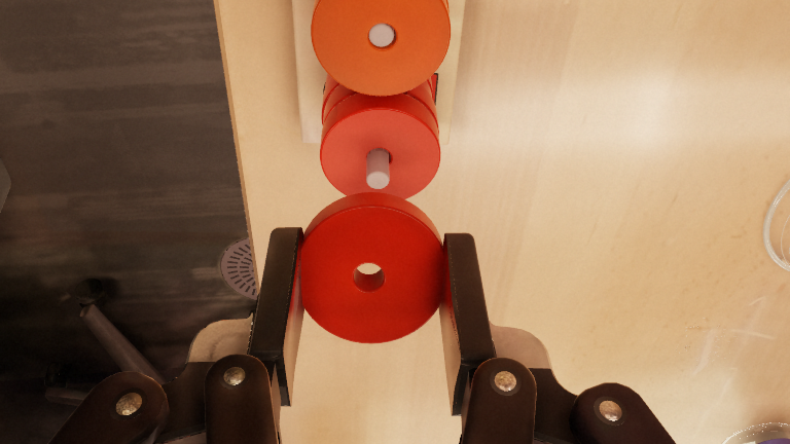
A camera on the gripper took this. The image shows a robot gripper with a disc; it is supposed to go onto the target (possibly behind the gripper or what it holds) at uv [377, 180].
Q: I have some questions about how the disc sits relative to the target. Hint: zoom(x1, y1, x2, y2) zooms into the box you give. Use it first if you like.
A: zoom(210, 120, 470, 380)
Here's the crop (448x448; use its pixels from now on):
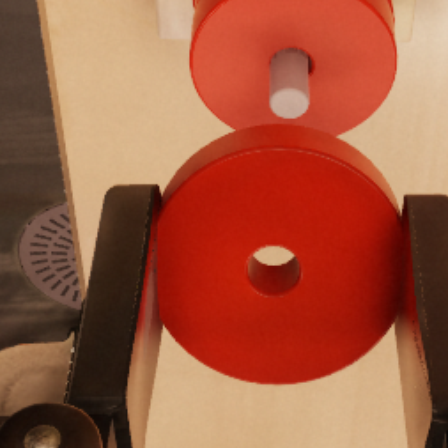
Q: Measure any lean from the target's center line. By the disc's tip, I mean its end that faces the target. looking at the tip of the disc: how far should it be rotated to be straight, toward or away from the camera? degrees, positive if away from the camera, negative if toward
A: -22°
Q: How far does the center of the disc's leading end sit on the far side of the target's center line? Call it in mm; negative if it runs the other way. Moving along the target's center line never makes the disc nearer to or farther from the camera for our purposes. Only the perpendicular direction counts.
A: -2
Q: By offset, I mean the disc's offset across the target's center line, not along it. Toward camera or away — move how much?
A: 2 mm away from the camera.
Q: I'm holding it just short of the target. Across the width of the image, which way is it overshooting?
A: To the left.
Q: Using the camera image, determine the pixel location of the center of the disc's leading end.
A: (278, 241)
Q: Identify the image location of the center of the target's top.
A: (289, 104)
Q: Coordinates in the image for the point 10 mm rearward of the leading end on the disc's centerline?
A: (278, 270)
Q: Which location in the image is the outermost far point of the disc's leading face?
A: (279, 352)
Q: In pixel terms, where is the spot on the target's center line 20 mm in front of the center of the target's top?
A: (290, 184)
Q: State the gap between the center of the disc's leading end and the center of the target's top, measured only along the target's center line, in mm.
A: 34 mm
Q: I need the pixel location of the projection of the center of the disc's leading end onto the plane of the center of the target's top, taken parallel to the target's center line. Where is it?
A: (278, 95)
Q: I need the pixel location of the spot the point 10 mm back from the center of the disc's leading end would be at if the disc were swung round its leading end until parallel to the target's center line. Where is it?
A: (278, 292)
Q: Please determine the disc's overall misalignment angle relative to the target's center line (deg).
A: 22 degrees
